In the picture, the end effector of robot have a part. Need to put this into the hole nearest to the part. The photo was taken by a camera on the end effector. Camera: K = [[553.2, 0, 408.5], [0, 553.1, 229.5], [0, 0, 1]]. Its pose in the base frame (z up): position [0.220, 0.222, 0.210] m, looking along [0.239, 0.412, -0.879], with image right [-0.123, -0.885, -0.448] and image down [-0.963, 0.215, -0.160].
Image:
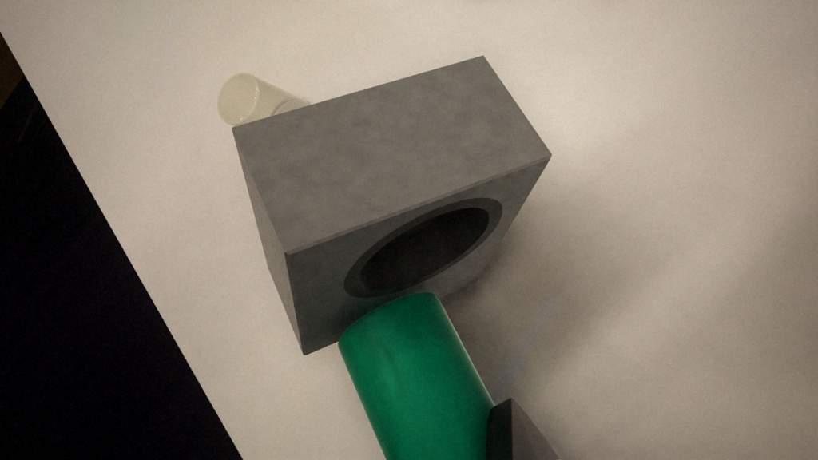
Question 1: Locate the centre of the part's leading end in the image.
(387, 319)

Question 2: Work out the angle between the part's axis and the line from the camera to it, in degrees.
74°

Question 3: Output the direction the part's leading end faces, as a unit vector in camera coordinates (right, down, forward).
[-0.44, -0.81, 0.39]

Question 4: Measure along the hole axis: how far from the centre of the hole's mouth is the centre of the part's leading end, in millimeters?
6 mm

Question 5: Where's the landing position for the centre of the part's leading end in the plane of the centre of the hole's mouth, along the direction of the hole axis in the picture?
(379, 302)

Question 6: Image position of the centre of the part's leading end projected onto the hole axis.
(435, 270)

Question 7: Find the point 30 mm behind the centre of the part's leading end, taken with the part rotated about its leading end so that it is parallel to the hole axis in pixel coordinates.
(436, 422)

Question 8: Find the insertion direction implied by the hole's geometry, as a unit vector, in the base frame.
[0.93, 0.36, 0.00]

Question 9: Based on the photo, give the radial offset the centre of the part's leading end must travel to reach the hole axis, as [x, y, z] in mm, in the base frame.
[8.5, -21.9, 13.3]

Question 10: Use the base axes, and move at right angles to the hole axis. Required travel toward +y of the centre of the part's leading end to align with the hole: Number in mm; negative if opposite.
-22

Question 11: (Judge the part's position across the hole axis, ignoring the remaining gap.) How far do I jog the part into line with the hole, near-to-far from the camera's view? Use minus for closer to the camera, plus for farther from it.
-21 mm

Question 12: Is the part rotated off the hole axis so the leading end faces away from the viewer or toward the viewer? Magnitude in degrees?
Away, 1°
